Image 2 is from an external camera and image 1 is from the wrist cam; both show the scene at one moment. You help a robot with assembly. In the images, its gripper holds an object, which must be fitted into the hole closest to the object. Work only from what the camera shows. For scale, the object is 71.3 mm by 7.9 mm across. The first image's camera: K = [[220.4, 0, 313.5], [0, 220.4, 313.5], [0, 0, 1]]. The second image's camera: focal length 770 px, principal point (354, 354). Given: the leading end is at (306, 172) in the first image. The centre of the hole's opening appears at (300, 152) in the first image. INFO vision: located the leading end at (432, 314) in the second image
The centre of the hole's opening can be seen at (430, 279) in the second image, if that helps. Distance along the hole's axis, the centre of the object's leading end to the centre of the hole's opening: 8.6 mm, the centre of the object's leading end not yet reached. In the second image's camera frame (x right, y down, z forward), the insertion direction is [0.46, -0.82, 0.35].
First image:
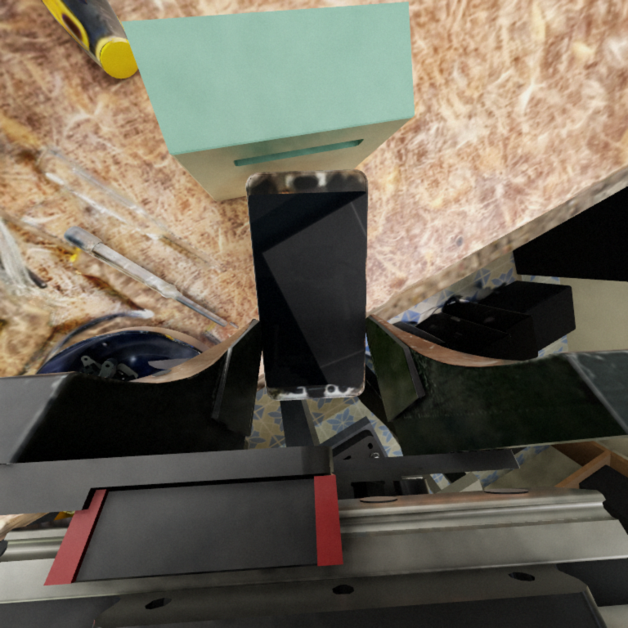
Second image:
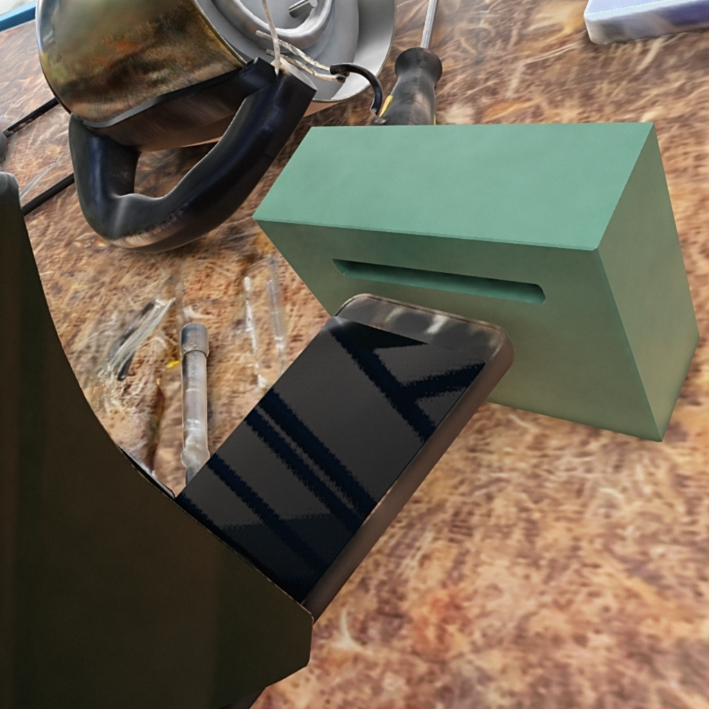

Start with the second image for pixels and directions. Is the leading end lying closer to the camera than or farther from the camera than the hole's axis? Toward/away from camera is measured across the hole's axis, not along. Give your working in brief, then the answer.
The second image: leading end at (432, 314), hole at (430, 279)
The first image: leading end at (306, 172), hole at (300, 152)
Let g be the gap along the axis, d the offset away from the second image's camera, and s the offset to the right in the second image
s ≈ 5.1 mm
In the second image it looks 8.7 mm out along the axis: 0.88 g + 0.47 d - 0.01 s = 8.7
In the first image it looks 1.4 mm across the axis (right is positive): -0.78 d + 0.62 s = 1.4
Solving: g = 8.7 mm, d = 2.3 mm
Final answer: farther

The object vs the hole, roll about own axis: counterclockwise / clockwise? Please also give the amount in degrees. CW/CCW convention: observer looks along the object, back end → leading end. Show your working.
Across its leading end, its midline runs from (426, 306) to (438, 322)
Matched to the hole, that would run from (427, 306) to (436, 322)
So it's rolled about 11° counterclockwise
Final answer: 11° counterclockwise

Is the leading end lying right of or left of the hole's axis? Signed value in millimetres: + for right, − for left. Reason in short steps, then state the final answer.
Leading end at (432, 314), hole at (430, 279)
Gap along the axis ≈ 8.6 mm
Pushed straight in, it lands at (444, 291)
Its miss has a component of 17.3 px right
Scale that way ≈ 3.39 px/mm
Offset = 17.3 / 3.39 = 5.1 mm
Final answer: 5.1

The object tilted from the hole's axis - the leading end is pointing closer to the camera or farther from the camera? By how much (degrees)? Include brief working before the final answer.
If it were straight, the object would be seen about 64° from end-on
It's seen about 69° from end-on
Its back end leans 69 - 64 = 5° farther from the camera, so its leading end points closer to the camera
Final answer: 5° closer

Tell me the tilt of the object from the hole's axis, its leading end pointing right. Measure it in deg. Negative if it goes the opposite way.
11

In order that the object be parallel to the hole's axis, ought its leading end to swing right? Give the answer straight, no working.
no
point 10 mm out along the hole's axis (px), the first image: (304, 173)
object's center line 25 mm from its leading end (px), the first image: (308, 218)
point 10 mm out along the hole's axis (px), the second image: (416, 306)
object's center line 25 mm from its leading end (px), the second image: (380, 378)
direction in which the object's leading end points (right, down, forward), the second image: [0.62, -0.74, 0.26]
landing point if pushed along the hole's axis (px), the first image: (303, 155)

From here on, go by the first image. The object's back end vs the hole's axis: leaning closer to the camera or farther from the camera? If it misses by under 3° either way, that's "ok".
closer

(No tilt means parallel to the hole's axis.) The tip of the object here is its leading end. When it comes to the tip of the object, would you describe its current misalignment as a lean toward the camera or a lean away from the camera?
Away
